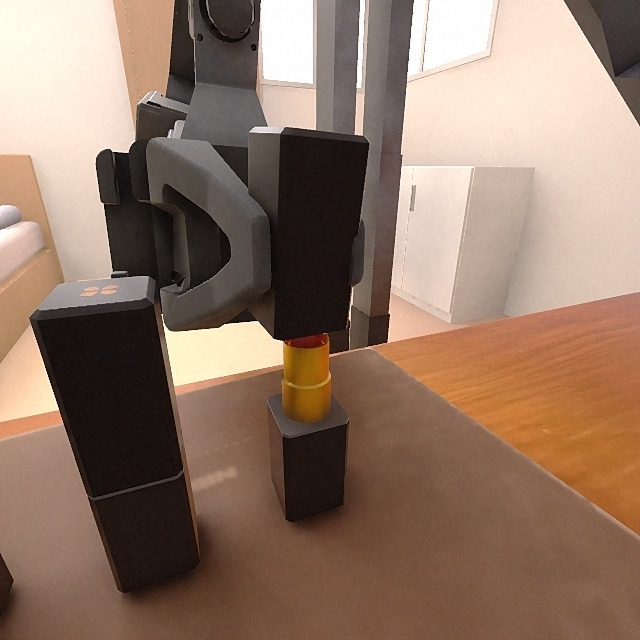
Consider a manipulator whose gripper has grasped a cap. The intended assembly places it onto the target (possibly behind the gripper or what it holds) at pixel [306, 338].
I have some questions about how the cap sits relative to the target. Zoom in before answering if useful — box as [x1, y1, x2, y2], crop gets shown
[140, 70, 460, 390]
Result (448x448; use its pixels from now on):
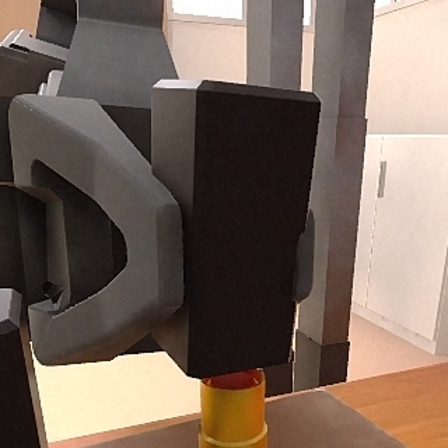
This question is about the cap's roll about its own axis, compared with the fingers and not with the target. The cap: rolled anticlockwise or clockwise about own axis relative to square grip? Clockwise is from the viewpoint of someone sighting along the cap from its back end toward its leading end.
anticlockwise
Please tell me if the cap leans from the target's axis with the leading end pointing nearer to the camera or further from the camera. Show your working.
If it were straight, the cap would be seen about 68° from end-on
It's seen about 65° from end-on
Its back end leans 68 - 65 = 3° nearer to the camera, so its leading end points further from the camera
Answer: further
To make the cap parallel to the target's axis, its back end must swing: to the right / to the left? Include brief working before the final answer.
Leading end at (220,346)
30 mm back along its center line: (230,180)
If it were straight, that would be at (216,179)
The difference has a component of 13.3 px to the right
At about 6.09 px/mm, that's 13.3 / 6.09 = 2.2 mm
Its back end leans asin(2.2 / 30) = 4° that way, so its leading end points to the left
Answer: left
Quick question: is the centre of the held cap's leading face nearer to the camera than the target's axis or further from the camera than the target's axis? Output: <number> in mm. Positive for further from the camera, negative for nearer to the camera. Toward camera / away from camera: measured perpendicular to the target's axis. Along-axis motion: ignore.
-3.8
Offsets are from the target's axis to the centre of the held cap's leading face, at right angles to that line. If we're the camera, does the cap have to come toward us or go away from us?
away from us
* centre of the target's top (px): (232,376)
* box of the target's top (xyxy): [199, 362, 264, 391]
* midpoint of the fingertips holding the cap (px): (243,255)
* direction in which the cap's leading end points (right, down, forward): [-0.08, 0.90, 0.42]
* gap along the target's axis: 8.0 mm
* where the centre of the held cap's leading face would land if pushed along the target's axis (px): (220,384)
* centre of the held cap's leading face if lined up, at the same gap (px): (232,339)
